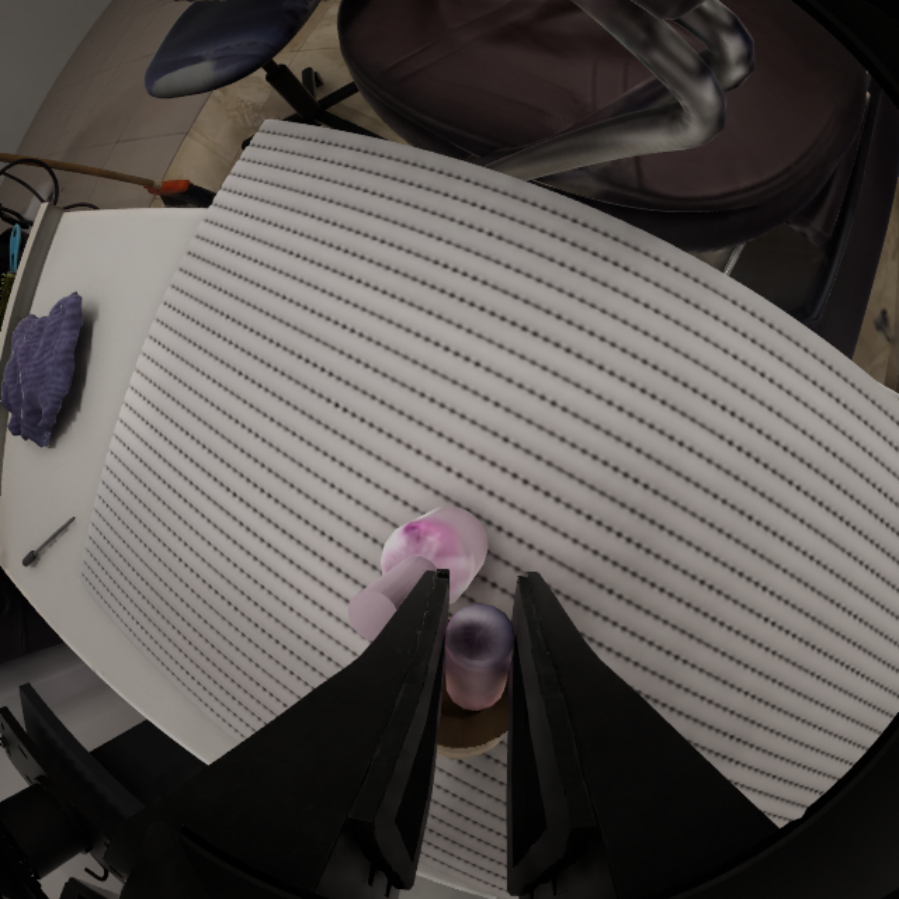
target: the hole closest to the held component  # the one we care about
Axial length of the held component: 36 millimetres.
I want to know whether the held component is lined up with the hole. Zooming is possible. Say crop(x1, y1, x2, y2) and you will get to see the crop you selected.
crop(350, 580, 560, 790)
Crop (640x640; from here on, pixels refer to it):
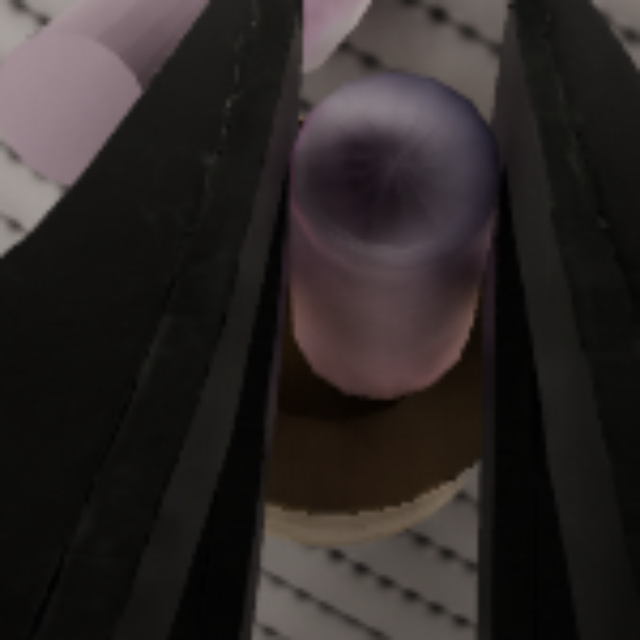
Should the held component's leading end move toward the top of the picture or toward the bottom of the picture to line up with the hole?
up
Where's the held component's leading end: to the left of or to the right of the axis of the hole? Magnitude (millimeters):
right, 4 mm
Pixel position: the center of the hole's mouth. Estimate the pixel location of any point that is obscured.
(333, 306)
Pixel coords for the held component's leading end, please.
(381, 315)
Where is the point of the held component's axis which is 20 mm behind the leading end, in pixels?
(388, 242)
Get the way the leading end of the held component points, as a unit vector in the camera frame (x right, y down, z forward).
[0.02, 0.70, 0.71]
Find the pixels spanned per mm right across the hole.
11.7
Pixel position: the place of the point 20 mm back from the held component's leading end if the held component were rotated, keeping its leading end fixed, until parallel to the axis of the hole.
(392, 250)
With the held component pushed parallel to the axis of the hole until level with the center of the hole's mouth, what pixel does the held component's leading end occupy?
(381, 317)
